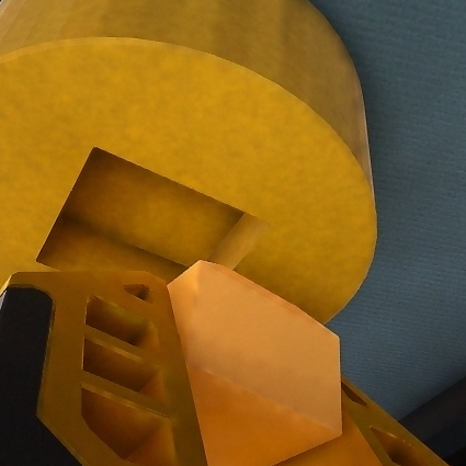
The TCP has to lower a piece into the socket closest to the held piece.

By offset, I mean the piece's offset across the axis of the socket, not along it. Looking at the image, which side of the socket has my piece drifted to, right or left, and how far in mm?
Right, 16.3 mm
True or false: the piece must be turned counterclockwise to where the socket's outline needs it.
True
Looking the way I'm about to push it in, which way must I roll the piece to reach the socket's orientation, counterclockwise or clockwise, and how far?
Counterclockwise, 10°.
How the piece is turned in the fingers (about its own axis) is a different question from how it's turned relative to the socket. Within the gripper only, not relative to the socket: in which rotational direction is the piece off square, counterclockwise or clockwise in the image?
Clockwise
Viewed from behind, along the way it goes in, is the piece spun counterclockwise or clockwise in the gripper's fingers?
clockwise
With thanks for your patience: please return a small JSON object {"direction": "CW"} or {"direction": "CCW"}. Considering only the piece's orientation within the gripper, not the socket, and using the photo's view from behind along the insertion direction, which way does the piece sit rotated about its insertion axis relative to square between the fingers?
{"direction": "CW"}
